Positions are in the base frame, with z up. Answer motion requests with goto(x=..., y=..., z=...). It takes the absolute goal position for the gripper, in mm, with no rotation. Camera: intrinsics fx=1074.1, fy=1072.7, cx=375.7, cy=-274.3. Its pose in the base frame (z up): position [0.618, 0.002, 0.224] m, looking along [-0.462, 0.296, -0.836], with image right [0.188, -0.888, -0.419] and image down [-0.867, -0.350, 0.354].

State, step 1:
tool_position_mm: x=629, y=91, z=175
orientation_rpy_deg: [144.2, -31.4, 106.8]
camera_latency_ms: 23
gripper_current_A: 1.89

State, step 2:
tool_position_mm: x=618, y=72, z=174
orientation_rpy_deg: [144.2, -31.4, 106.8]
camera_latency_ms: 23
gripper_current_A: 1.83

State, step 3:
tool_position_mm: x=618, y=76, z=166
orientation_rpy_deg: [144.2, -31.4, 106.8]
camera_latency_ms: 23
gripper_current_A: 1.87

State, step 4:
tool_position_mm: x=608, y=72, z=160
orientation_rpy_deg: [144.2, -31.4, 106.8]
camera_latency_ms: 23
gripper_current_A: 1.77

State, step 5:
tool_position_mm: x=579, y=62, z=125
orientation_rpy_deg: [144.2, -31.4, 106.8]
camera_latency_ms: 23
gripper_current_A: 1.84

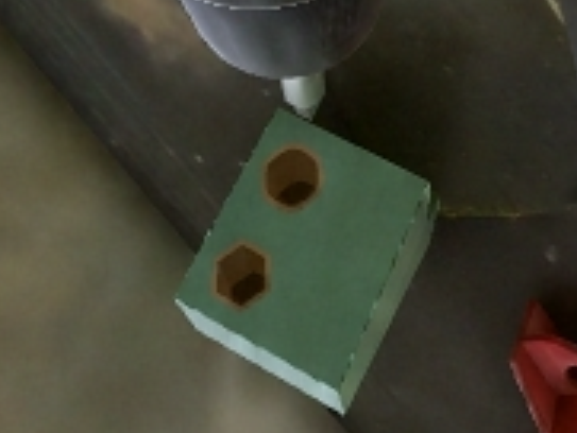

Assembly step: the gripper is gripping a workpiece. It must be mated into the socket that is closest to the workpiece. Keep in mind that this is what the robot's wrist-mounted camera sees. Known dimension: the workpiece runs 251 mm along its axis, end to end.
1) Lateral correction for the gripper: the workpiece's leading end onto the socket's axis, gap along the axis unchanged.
goto(x=575, y=64, z=133)
